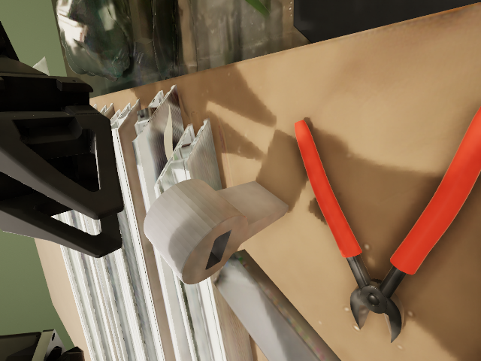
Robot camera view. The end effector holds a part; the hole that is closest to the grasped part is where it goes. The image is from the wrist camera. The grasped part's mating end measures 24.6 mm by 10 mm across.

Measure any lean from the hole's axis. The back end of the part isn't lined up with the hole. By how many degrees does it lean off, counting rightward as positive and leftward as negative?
-5°
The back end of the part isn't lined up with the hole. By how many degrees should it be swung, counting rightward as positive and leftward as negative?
+5°
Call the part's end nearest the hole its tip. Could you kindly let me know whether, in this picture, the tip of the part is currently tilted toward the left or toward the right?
The tip is tilted toward the right.
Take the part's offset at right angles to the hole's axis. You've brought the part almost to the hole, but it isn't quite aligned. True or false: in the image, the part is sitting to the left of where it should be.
True
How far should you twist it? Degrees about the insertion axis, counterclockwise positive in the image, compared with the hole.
+14
